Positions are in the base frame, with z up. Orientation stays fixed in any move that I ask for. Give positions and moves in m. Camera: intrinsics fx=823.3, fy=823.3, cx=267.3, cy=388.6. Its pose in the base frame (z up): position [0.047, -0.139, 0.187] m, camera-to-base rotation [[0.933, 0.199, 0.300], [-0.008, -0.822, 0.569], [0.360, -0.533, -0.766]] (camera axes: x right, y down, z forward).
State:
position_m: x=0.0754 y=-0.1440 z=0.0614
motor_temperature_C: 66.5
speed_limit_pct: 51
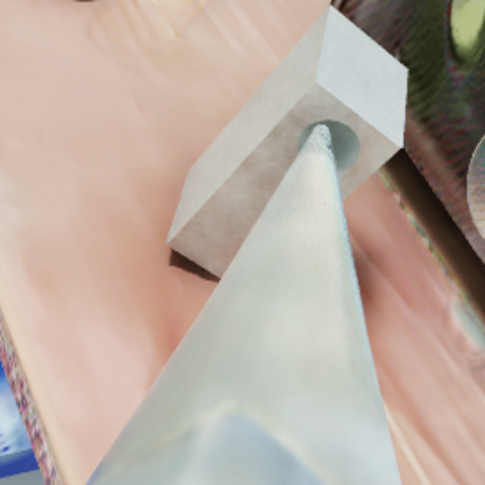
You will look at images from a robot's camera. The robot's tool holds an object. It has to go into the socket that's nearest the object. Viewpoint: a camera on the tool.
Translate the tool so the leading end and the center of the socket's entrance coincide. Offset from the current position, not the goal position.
x=0.0061 y=0.0053 z=-0.0088
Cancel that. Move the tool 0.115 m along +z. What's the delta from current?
x=0.0000 y=0.0000 z=0.1150
